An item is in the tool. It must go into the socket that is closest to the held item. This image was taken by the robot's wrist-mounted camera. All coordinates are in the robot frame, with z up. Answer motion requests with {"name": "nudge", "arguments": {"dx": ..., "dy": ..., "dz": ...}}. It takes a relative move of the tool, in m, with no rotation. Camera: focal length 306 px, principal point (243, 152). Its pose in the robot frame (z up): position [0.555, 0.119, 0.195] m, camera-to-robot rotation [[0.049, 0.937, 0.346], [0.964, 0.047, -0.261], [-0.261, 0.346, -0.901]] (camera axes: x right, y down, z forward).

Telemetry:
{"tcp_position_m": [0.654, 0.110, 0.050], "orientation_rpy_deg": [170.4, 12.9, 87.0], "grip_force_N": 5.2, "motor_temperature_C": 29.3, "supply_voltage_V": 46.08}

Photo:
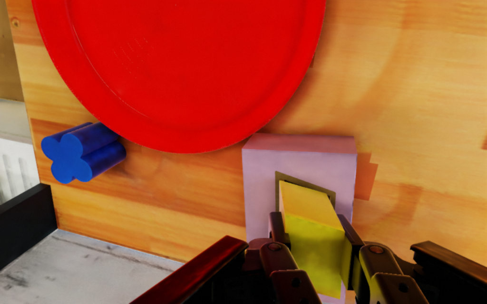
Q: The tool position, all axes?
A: [0.654, 0.110, 0.050]

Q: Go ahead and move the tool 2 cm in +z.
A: {"name": "nudge", "arguments": {"dx": 0.000, "dy": 0.000, "dz": 0.020}}

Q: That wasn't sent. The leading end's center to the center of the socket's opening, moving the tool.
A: {"name": "nudge", "arguments": {"dx": 0.003, "dy": 0.001, "dz": -0.004}}
